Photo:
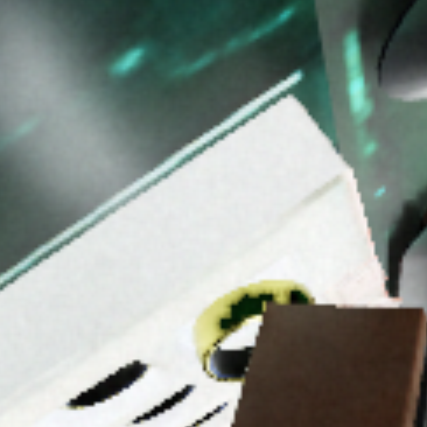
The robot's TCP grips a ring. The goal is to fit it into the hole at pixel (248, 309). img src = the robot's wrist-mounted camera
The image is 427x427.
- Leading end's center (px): x=251, y=317
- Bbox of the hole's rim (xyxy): [170, 251, 314, 357]
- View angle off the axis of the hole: 73°
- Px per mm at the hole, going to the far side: 1.5
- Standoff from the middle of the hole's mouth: 0.59 cm
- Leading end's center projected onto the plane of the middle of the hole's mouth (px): x=234, y=291
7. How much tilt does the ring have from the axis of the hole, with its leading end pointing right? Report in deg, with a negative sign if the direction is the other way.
9
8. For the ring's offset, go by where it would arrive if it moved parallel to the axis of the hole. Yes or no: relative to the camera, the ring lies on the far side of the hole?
No
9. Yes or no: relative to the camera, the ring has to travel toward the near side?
No
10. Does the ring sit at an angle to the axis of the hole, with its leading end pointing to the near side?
No
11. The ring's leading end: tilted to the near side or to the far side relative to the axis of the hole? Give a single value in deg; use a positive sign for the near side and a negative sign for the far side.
-14
